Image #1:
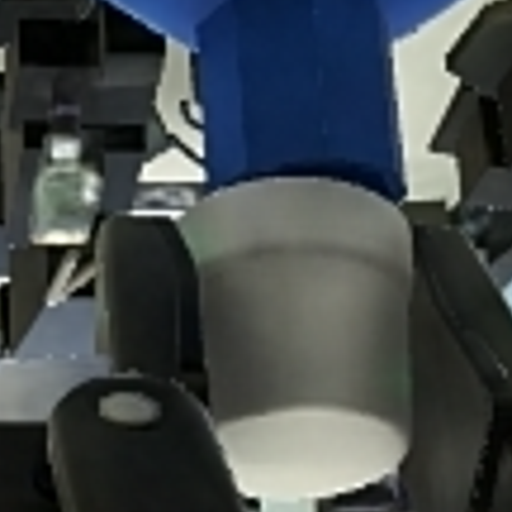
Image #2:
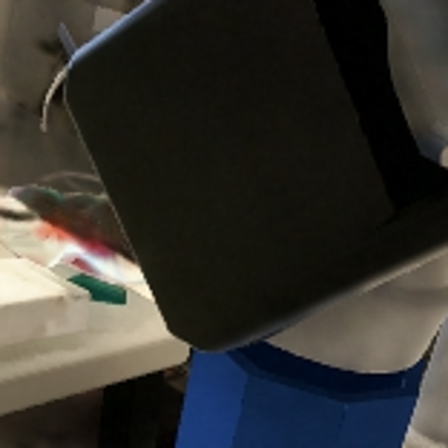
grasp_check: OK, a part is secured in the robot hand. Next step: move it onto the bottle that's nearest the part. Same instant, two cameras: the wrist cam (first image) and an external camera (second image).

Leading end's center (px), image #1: x=286, y=246
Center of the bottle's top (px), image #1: x=308, y=197
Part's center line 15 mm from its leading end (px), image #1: x=294, y=380
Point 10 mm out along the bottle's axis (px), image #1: x=315, y=294
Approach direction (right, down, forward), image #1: [-0.02, -0.94, 0.34]
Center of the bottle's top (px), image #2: x=319, y=345
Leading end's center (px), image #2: x=296, y=285
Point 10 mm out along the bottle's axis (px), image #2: x=348, y=238
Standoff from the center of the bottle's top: 3.4 mm
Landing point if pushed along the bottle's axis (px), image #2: x=287, y=320
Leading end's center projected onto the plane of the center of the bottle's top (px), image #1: x=283, y=214
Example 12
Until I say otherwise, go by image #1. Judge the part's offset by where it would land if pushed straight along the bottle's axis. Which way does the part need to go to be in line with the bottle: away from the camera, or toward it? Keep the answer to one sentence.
It needs to go toward the camera.
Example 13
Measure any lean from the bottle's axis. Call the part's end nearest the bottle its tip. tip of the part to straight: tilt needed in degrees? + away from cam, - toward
-12°
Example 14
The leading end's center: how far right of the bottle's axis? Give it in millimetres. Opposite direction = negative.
-2.6
